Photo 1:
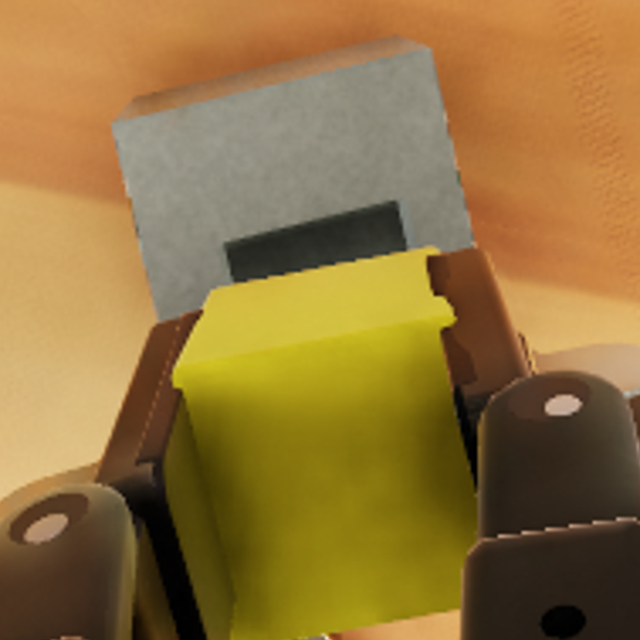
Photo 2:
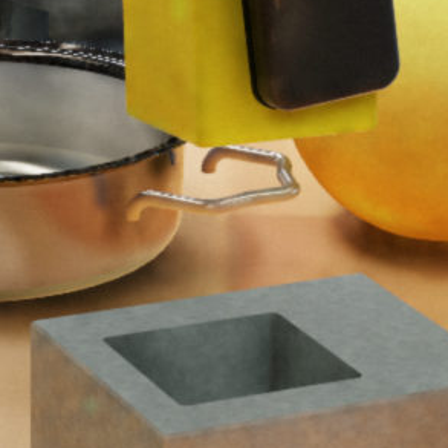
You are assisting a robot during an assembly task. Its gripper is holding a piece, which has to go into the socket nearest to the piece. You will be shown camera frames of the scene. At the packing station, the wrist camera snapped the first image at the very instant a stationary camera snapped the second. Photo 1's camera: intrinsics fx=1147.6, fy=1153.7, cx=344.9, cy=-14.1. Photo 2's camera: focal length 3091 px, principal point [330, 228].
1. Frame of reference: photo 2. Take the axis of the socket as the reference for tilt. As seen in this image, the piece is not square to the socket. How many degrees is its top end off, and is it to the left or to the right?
2 degrees, to the left
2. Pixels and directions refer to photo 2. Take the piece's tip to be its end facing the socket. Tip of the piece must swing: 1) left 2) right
1
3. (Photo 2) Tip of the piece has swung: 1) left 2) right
2
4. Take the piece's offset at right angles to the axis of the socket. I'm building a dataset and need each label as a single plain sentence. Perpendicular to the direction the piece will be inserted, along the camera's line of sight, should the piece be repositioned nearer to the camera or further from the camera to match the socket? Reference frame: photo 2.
It should be repositioned nearer to the camera.
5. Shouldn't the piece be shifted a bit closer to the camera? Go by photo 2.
Yes
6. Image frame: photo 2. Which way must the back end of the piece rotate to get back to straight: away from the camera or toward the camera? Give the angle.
Toward the camera, 6°
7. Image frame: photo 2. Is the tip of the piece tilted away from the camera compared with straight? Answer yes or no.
no
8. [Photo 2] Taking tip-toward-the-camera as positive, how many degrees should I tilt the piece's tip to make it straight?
-6 degrees
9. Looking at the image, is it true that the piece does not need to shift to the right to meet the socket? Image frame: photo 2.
Yes
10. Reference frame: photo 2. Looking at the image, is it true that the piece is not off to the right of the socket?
No
